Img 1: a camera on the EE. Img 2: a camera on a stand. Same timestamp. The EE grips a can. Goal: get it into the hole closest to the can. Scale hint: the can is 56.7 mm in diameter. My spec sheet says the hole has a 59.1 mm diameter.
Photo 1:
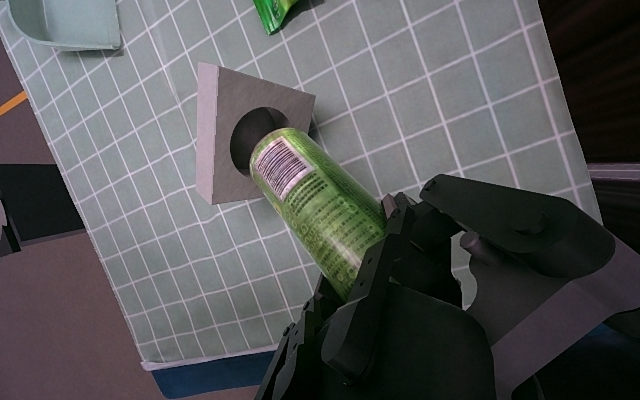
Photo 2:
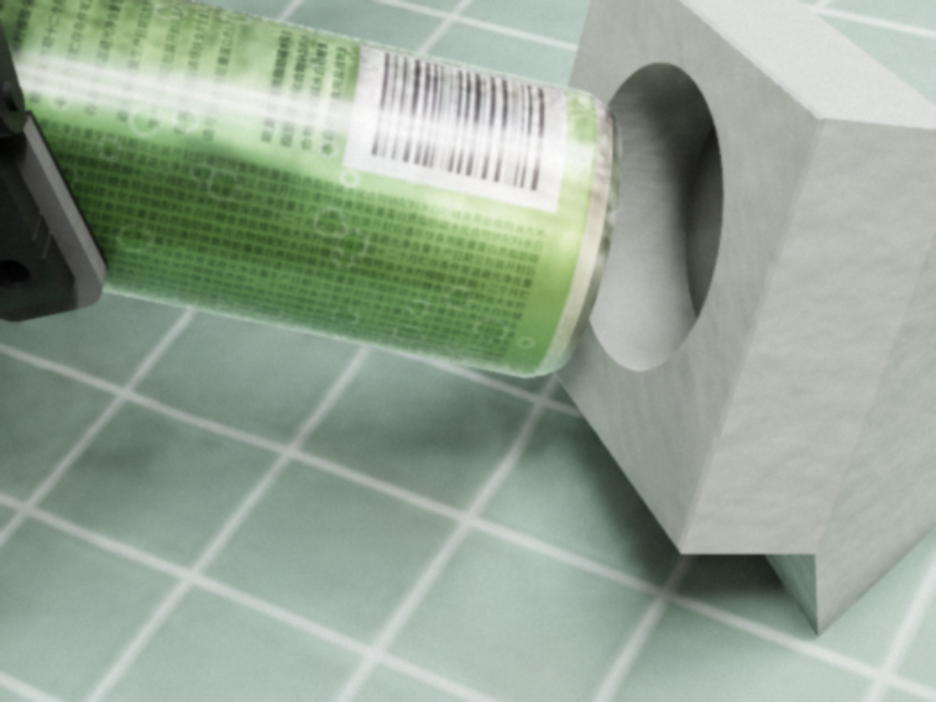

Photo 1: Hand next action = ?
Swing the can's back end 16° up in the image and 4° closer to the camera, pivoting on its leading end. Shift the can 2.3 mm up in the image and 10.3 mm closer to the camera. Then guide it straight in.
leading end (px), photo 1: (278, 156)
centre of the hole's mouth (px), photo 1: (265, 145)
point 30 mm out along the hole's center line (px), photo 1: (288, 157)
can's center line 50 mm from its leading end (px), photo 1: (314, 195)
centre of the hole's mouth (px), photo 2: (644, 217)
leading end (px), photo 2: (582, 241)
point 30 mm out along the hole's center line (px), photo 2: (502, 206)
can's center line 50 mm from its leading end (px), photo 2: (332, 186)
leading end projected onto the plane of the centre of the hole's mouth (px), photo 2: (621, 244)
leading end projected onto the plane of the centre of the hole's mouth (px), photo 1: (272, 152)
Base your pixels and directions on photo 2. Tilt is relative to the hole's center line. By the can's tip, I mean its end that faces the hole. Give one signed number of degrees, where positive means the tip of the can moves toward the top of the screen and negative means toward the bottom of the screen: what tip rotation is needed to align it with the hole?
8
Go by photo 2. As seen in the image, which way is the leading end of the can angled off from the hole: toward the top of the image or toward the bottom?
bottom
